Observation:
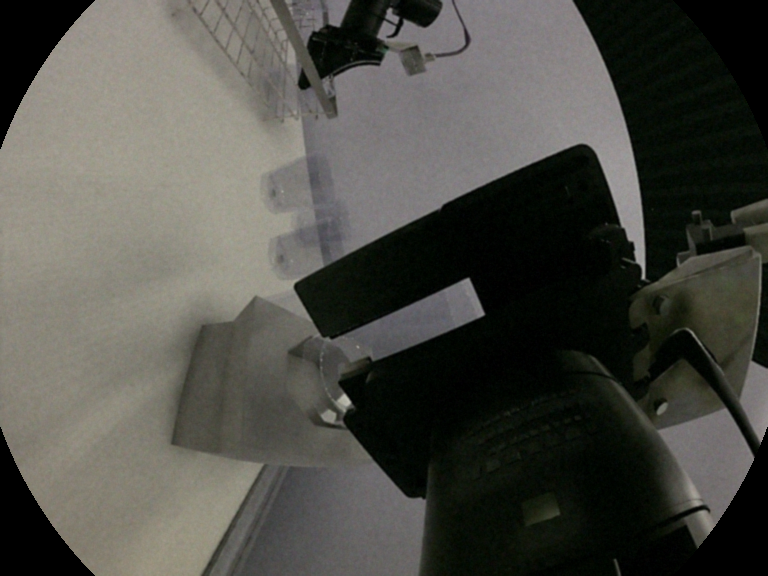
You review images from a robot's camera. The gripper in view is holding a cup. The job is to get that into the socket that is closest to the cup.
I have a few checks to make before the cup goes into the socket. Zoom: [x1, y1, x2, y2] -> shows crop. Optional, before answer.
[180, 270, 410, 500]
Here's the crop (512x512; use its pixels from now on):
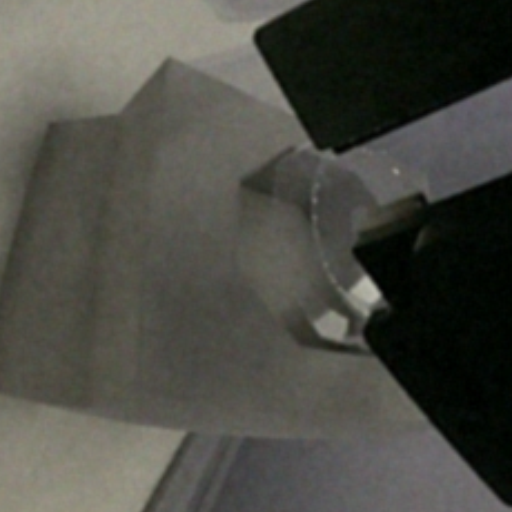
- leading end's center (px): (350, 240)
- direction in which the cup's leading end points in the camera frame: [-0.84, 0.38, 0.37]
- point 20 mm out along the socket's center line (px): (370, 226)
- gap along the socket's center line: 23 mm
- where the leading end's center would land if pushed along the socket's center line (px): (302, 266)
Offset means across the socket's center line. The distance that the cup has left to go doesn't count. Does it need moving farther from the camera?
Yes.
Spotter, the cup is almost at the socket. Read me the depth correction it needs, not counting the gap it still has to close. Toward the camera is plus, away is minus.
-15 mm
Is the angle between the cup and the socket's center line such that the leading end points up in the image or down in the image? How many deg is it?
up, 10.2°
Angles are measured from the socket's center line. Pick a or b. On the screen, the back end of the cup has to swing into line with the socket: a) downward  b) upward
b
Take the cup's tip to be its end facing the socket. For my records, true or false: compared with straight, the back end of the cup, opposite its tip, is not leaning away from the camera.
False
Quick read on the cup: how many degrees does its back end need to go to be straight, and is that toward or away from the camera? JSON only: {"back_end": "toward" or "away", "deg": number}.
{"back_end": "toward", "deg": 3.7}
